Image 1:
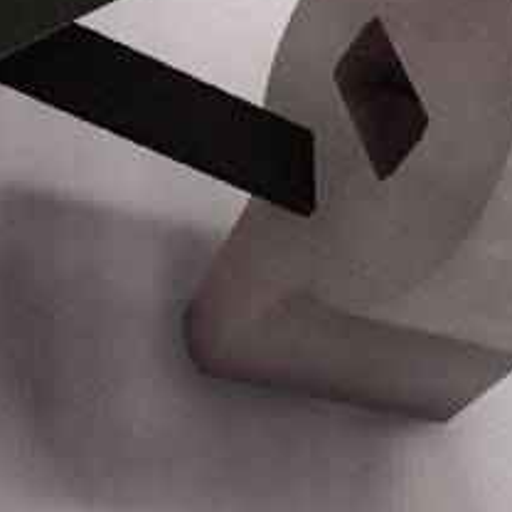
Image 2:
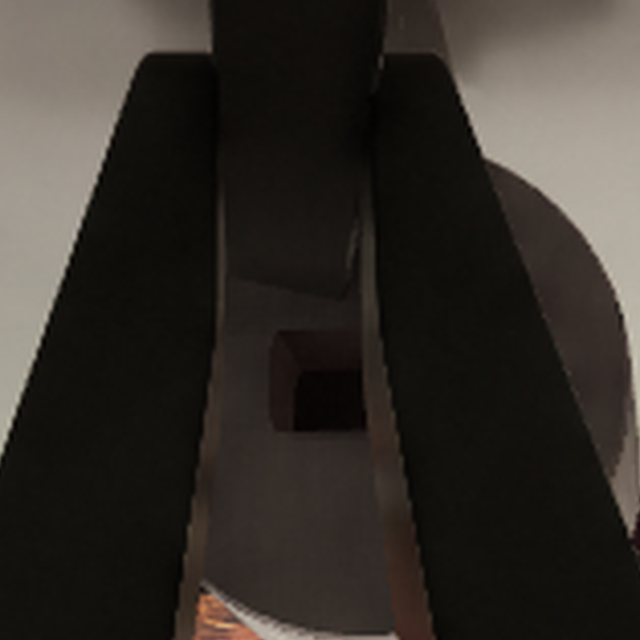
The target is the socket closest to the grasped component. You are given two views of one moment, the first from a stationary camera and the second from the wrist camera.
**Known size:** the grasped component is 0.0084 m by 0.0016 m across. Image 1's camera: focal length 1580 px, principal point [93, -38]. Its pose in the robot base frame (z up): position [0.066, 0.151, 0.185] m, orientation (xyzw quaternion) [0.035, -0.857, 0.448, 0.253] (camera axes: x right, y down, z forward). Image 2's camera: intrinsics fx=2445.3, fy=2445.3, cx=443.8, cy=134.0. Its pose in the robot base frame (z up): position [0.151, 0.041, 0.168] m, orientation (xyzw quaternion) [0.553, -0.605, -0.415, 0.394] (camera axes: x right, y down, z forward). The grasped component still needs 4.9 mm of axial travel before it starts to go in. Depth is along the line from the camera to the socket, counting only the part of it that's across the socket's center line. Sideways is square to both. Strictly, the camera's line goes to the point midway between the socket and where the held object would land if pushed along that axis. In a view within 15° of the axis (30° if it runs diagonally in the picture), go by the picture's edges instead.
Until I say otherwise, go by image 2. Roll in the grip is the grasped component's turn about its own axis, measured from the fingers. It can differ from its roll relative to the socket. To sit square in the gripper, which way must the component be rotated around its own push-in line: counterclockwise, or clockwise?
It must be rotated counterclockwise, by 13 degrees.
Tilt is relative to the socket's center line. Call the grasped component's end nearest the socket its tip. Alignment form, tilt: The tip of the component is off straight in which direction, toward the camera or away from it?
The tip is off straight by 7° away from the camera.
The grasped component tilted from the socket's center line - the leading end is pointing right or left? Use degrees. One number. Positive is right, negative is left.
-7
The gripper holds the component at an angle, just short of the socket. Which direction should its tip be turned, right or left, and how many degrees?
Right, 7 degrees
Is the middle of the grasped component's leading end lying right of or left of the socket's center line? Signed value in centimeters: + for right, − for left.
-0.18
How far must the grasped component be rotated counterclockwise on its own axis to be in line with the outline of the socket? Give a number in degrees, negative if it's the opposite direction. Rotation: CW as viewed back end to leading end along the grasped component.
+12
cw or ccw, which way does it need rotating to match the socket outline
ccw
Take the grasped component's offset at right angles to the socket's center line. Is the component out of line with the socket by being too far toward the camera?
No
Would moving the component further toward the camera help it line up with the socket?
Yes
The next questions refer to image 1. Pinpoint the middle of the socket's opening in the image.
[378, 96]
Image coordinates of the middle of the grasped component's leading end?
[311, 174]
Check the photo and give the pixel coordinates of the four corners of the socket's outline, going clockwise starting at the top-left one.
[376, 11], [432, 125], [381, 186], [330, 71]
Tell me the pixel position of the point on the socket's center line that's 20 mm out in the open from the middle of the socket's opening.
[175, 35]
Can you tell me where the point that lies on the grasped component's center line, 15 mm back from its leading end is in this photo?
[154, 104]
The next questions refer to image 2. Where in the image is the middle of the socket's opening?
[370, 378]
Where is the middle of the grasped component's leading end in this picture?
[287, 278]
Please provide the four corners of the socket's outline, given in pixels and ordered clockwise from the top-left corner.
[269, 330], [472, 324], [473, 427], [267, 432]
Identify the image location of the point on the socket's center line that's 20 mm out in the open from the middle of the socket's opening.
[328, 296]
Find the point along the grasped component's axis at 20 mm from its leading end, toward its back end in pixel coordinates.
[291, 197]
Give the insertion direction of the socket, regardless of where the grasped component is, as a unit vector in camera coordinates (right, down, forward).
[0.10, 0.34, 0.93]
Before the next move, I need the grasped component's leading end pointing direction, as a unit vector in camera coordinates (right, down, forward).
[-0.07, 0.30, 0.95]
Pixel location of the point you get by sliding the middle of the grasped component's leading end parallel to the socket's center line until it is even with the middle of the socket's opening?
[298, 299]
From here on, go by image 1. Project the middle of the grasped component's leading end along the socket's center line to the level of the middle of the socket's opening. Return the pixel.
[359, 187]
